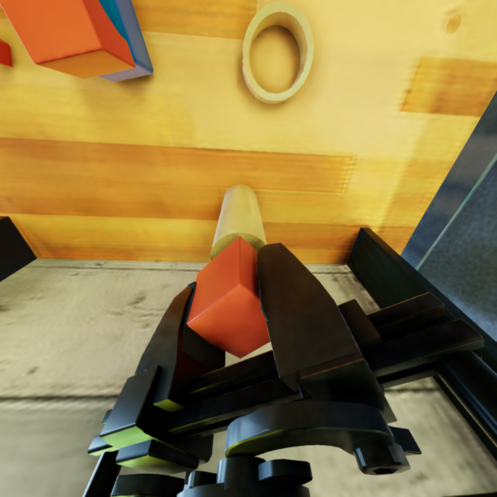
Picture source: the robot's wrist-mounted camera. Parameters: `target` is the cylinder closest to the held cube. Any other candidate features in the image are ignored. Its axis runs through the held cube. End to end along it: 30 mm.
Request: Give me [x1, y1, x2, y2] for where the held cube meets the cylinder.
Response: [150, 170, 320, 340]
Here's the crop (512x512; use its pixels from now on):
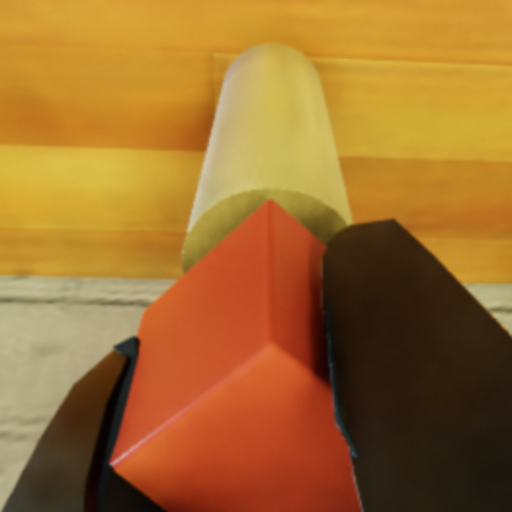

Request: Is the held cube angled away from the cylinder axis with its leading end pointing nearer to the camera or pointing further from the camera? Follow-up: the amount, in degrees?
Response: 1 degree further

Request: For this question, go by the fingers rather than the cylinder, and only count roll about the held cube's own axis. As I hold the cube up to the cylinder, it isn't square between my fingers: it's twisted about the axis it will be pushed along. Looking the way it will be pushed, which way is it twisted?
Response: Counterclockwise

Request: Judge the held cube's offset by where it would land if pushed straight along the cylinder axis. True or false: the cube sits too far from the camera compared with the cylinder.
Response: True

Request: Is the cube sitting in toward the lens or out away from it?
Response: out

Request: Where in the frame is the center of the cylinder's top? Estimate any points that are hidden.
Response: (271, 266)

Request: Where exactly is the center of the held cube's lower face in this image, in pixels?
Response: (272, 309)

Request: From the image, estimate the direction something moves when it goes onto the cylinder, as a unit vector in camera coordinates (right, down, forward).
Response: [-0.03, -0.53, 0.84]

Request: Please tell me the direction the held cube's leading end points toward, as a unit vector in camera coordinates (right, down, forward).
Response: [-0.03, -0.53, 0.85]

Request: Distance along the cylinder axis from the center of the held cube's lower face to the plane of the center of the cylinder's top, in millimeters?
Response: 4.7 mm

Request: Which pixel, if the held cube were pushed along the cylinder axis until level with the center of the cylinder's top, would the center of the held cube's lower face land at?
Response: (272, 291)

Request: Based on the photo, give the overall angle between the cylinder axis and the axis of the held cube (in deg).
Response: 1
